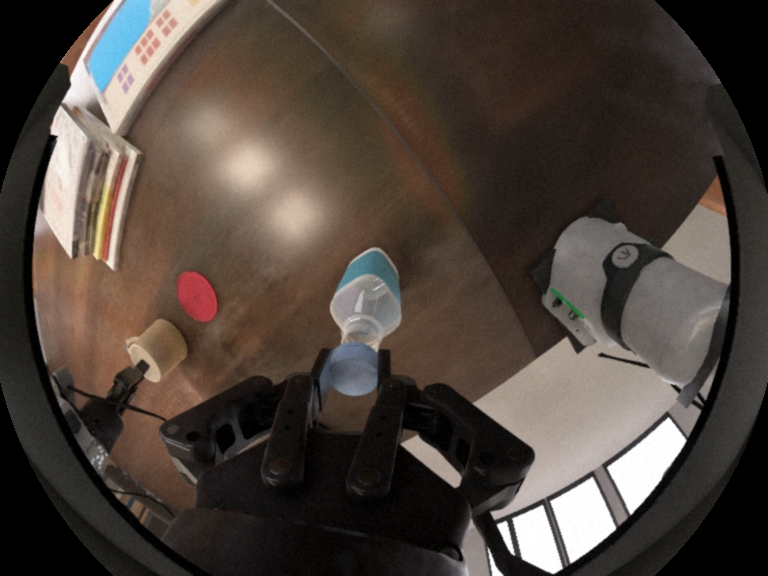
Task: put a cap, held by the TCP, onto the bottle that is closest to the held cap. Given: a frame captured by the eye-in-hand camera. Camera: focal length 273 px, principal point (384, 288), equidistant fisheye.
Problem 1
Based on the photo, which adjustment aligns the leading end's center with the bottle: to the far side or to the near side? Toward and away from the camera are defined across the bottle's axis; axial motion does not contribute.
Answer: Far side
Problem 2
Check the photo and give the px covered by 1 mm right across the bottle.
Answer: 1.4
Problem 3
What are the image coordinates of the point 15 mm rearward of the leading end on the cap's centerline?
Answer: (353, 377)
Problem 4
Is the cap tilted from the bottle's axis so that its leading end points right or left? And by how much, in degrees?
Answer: Left, 2°
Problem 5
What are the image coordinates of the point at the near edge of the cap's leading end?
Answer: (358, 341)
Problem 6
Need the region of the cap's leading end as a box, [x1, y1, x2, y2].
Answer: [330, 341, 380, 380]
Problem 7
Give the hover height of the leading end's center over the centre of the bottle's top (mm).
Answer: 24.1 mm
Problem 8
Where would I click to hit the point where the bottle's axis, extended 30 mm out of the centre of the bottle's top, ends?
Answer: (355, 373)
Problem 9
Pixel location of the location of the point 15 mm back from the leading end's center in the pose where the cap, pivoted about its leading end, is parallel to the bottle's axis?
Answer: (352, 378)
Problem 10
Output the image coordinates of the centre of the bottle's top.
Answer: (359, 345)
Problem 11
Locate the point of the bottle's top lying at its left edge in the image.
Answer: (341, 342)
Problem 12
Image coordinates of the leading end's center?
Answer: (355, 362)
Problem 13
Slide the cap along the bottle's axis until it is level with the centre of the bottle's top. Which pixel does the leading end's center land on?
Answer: (359, 340)
